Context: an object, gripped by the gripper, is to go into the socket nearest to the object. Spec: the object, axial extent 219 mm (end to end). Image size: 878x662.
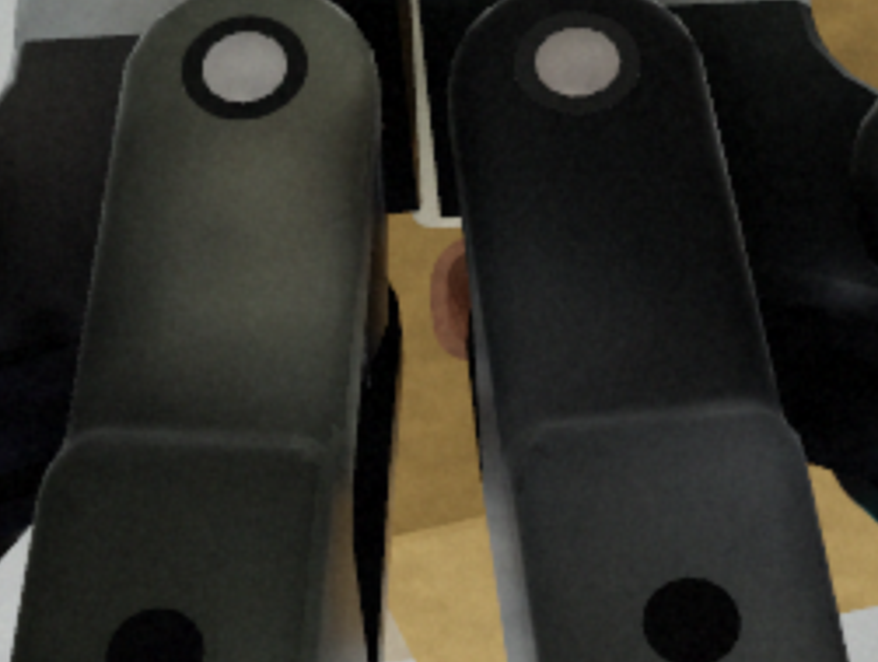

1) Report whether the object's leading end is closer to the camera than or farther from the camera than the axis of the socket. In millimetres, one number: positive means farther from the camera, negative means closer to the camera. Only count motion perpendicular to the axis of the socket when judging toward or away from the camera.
-8
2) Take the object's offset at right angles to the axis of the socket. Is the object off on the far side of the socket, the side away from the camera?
No
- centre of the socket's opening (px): (509, 290)
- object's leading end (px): (450, 197)
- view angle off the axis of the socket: 38°
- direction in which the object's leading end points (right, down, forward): [0.03, 0.70, 0.72]
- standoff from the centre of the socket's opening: 22 mm
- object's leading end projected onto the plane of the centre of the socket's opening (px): (518, 368)
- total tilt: 11°
